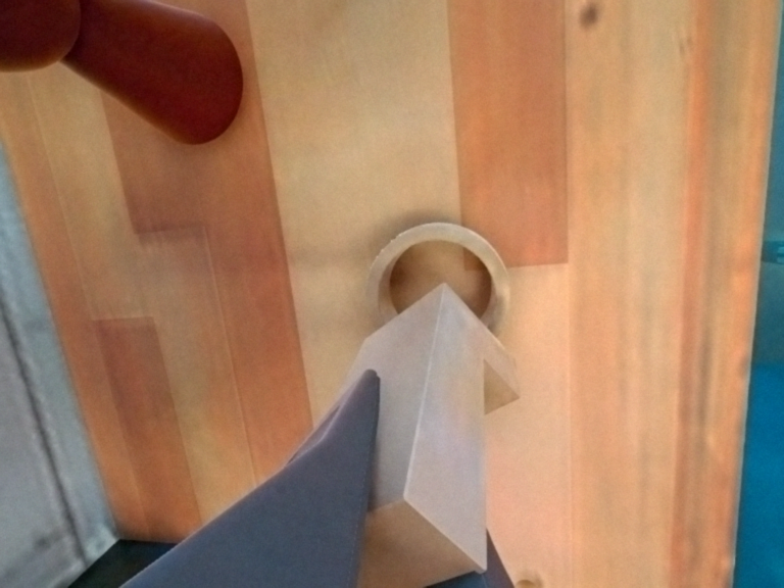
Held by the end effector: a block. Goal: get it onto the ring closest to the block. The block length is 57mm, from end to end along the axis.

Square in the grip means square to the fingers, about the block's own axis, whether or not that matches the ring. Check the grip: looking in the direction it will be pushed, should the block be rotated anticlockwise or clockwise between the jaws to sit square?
It should be rotated anticlockwise between the jaws.

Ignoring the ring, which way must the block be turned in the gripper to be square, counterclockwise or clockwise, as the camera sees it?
It must be turned counterclockwise in the gripper.

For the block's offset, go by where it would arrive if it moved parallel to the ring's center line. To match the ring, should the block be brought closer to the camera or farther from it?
Closer

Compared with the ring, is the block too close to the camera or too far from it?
Too far

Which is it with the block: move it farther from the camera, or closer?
Move it closer to the camera, 12 mm.

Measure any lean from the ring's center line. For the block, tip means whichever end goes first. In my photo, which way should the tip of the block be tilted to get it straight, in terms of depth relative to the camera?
Away from the camera

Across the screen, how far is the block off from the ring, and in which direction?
4 mm to the right

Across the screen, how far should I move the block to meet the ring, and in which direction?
4 mm to the left
